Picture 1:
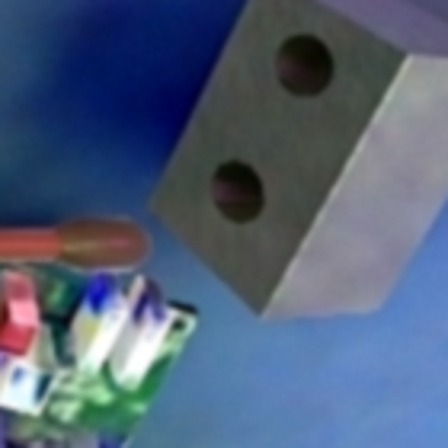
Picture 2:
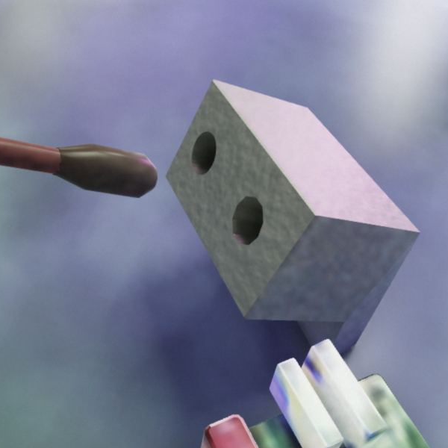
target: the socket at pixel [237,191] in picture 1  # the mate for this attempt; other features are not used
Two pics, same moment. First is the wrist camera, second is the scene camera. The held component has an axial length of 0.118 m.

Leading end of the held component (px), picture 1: (140, 243)
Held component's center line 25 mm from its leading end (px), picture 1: (28, 245)
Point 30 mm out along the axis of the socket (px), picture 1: (124, 191)
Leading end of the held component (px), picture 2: (151, 178)
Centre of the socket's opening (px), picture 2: (247, 220)
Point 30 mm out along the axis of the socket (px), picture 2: (138, 204)
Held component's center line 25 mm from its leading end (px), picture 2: (28, 156)
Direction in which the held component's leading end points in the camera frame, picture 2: [0.83, 0.05, 0.55]
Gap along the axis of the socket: 32.4 mm
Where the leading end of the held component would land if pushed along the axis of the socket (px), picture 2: (273, 199)
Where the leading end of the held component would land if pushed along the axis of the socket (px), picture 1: (265, 240)
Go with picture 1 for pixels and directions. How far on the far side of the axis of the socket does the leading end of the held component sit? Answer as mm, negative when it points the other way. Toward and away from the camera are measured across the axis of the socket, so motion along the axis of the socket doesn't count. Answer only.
-4.8
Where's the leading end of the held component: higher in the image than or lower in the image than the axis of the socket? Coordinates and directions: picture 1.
Lower
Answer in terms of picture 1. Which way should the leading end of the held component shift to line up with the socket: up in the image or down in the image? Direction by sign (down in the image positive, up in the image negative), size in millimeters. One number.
-8.9
